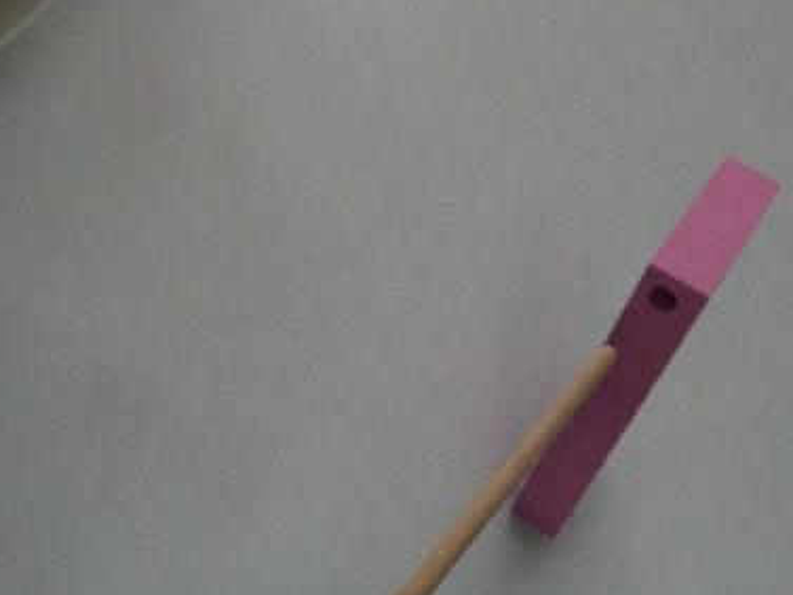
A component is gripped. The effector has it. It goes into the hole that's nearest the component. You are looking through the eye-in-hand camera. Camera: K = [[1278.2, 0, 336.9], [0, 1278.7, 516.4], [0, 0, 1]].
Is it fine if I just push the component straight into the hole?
Not yet. Swing the component's tail end 3° to the right and 12° toward the viewer, pivoting on its leading end. Move the component 2.6 mm to the right and 3.0 mm toward the viewer. Then guide it straight in.
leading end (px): x=610, y=350
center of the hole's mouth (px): x=662, y=299
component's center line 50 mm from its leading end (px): x=462, y=534
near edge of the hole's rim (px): x=669, y=289
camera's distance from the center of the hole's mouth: 26.5 cm
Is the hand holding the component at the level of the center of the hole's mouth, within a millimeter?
no
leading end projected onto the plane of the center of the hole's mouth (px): x=644, y=302
